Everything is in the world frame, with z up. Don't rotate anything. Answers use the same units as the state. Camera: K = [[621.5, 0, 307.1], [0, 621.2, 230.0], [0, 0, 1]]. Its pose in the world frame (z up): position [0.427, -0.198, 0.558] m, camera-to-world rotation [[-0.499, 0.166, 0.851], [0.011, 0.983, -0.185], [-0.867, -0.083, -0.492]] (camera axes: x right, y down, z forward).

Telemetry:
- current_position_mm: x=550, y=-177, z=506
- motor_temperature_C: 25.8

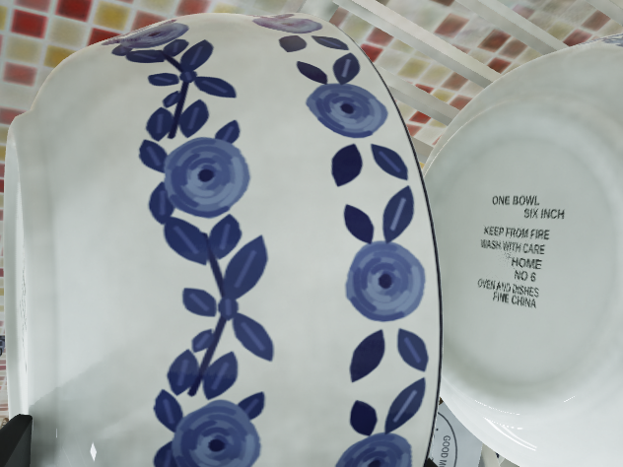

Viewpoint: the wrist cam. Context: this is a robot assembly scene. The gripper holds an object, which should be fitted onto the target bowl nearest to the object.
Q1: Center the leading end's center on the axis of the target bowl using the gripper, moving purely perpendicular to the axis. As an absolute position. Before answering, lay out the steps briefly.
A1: Now at x=550, y=-177, z=506
Move by x=-38, y=-8, z=0
x: 550 - 38 = 512
y: -177 - 8 = -185
z: 506 + 0 = 506
Final answer: x=512, y=-185, z=506
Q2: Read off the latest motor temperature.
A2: 25.8 C
